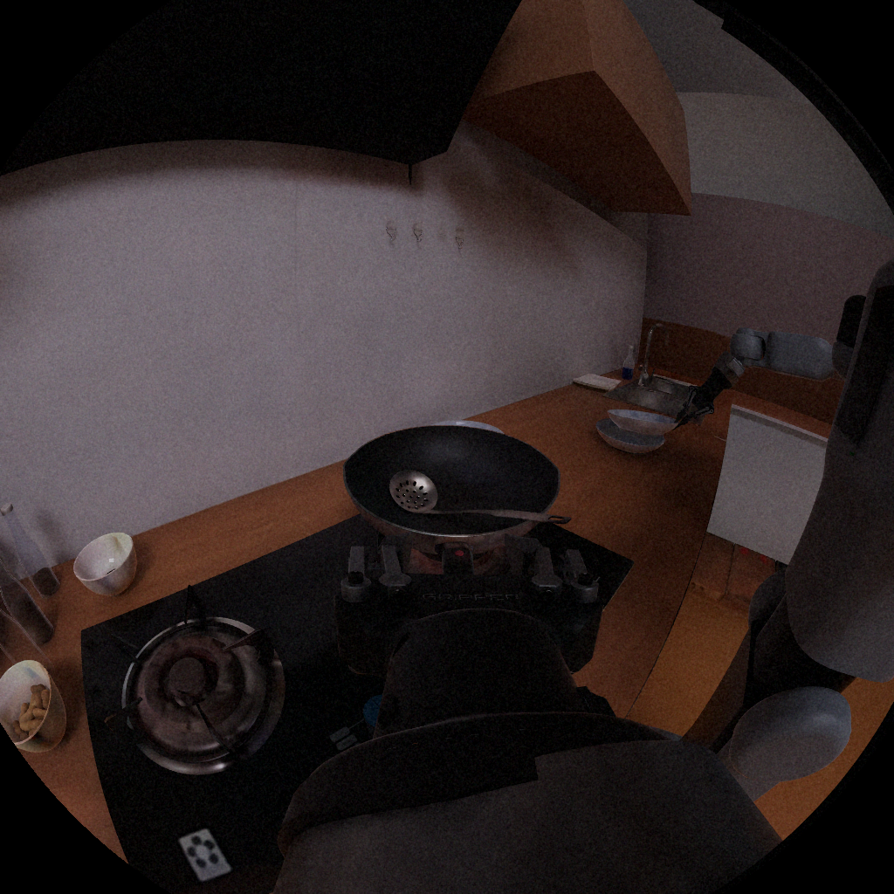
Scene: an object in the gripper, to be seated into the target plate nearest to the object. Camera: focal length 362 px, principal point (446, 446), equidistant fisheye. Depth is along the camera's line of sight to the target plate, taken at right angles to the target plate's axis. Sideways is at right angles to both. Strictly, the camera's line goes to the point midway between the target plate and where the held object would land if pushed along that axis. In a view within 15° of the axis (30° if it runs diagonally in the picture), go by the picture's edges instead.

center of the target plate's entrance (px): (630, 430)
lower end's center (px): (641, 430)
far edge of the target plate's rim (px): (633, 421)
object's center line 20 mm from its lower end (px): (642, 423)
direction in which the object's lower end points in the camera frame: [-0.03, 0.97, 0.25]
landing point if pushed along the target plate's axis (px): (640, 435)
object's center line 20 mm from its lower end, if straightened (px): (642, 423)
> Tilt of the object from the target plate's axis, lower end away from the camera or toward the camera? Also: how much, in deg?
toward, 9°
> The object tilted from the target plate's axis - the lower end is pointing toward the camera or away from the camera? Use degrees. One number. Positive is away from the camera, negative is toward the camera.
-9
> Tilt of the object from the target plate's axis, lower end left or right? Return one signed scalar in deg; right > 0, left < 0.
5
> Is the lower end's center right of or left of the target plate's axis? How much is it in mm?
Unclear from this view: somewhere between 21.0 mm right and 33.0 mm right. A closer look or another angle would help.
